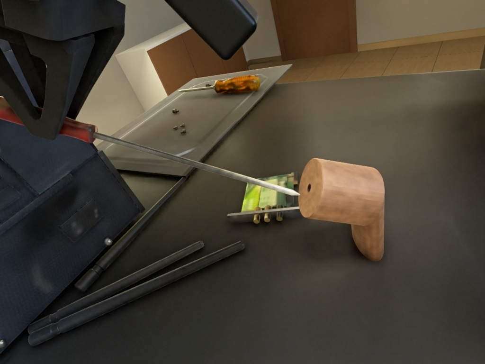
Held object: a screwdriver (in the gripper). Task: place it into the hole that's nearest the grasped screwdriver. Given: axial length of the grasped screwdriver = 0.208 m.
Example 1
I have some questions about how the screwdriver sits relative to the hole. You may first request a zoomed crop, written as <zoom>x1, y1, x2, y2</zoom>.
<zoom>230, 150, 330, 250</zoom>
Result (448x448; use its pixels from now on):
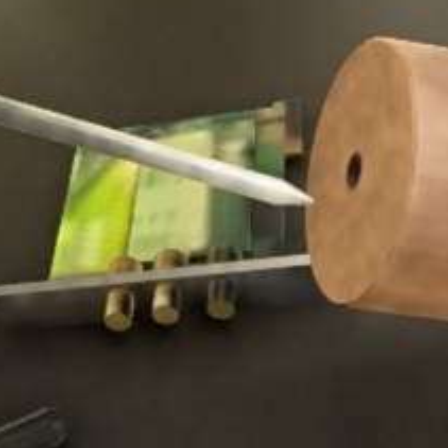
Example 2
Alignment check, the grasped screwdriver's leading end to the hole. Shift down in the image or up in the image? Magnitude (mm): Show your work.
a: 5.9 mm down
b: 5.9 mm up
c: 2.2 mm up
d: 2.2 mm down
Leading end at (312, 202), hole at (353, 170)
Gap along the axis ≈ 5.6 mm
Pushed straight in, it lands at (346, 206)
Its miss has a component of 36.6 px down in the image
Scale that way ≈ 6.21 px/mm
Offset = 36.6 / 6.21 = 5.9 mm
Final answer: b
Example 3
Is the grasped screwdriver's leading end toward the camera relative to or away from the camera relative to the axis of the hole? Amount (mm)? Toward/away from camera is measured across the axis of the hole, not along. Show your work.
Leading end at (312, 202), hole at (353, 170)
Gap along the axis ≈ 5.6 mm
Pushed straight in, it lands at (346, 206)
Its miss has a component of 2.6 px away from the camera
Scale that way ≈ 2.33 px/mm
Offset = 2.6 / 2.33 = 1.1 mm
Final answer: Away, 1.1 mm
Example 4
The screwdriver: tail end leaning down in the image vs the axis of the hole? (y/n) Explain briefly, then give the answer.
Leading end at (312, 202)
50 mm back along its center line: (15, 114)
If it were straight, that would be at (6, 158)
The difference has a component of 44.8 px up in the image
At about 6.42 px/mm, that's 44.8 / 6.42 = 7.0 mm
Its tail end leans asin(7.0 / 50) = 8° that way, so its leading end points down in the image
Final answer: No
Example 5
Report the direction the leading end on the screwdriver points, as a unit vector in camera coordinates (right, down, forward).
[0.95, 0.28, 0.11]
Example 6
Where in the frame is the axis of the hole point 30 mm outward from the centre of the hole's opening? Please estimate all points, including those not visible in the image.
(173, 144)
